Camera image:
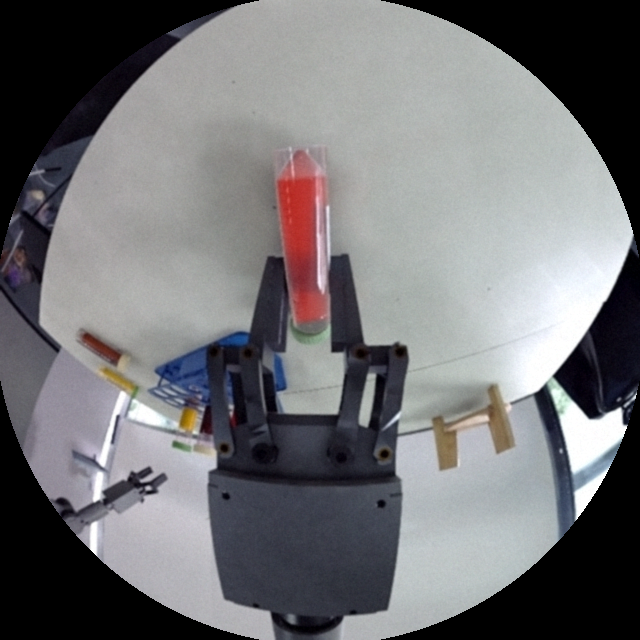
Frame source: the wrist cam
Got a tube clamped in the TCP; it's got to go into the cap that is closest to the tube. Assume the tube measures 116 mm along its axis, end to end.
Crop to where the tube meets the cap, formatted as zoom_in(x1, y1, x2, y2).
zoom_in(210, 130, 480, 400)
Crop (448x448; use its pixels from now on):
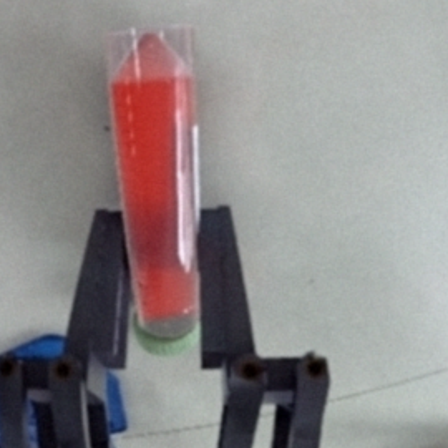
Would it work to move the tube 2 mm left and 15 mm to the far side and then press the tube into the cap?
Not yet. Tilt the tube's tail end 5° left and 4° to the near side, pivoting on its leading end. Then make that move, and guide it straight in.
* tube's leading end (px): (169, 316)
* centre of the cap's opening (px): (165, 317)
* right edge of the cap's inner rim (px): (193, 311)
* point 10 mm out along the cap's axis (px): (162, 303)
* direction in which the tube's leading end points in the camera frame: [0.04, 0.75, 0.66]
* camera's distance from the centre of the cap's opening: 18.6 cm
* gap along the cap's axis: 16 mm
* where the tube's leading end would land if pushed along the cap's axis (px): (173, 338)
